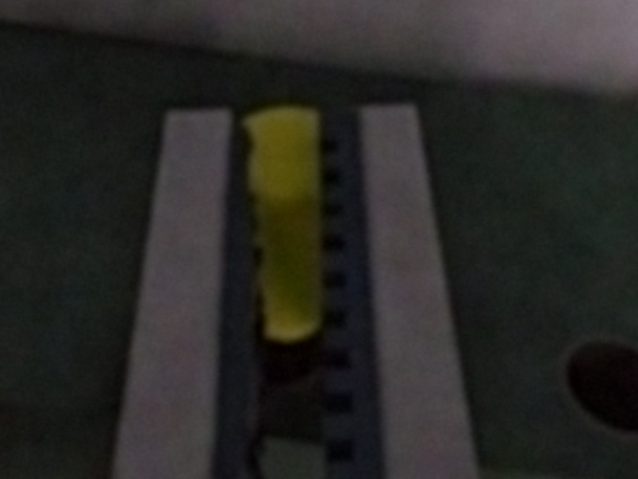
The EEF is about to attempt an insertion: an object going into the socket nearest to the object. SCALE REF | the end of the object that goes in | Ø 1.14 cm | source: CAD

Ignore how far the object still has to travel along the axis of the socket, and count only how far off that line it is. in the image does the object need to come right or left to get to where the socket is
left
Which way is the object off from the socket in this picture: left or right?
right
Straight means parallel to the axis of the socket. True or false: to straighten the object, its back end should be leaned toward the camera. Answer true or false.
true
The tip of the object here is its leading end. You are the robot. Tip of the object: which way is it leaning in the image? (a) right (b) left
a
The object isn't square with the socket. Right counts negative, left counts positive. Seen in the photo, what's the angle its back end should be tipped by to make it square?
-8°
